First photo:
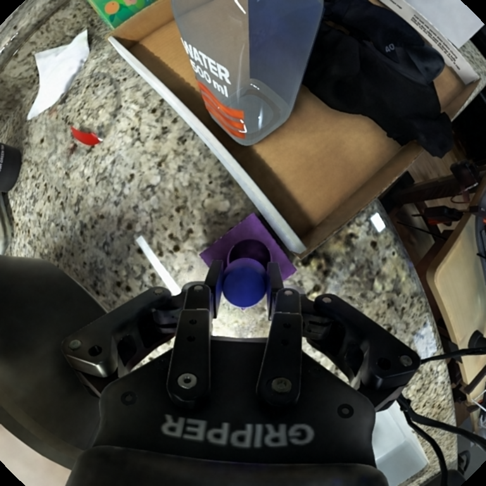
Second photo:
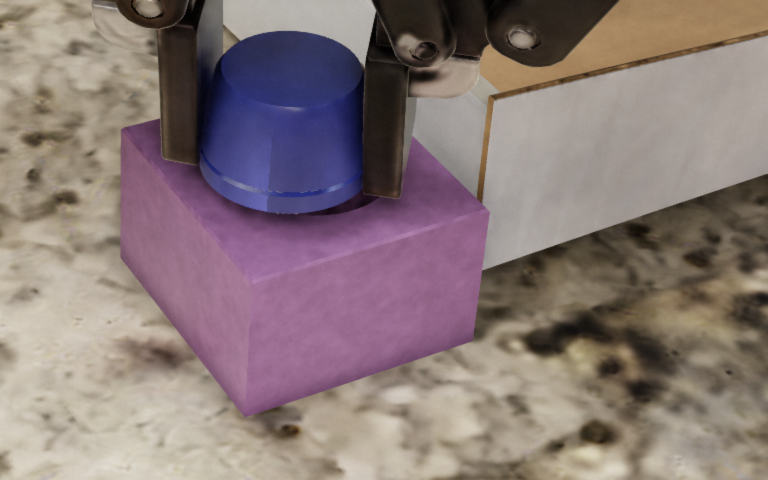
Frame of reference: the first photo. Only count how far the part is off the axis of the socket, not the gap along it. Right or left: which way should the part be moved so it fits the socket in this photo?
right
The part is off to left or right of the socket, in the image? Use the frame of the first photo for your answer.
Left
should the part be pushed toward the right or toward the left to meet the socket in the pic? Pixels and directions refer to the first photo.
toward the right
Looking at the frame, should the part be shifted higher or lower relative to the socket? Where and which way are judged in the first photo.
Higher
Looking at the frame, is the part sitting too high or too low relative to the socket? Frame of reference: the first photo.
Too low
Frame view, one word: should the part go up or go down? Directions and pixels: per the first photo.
up
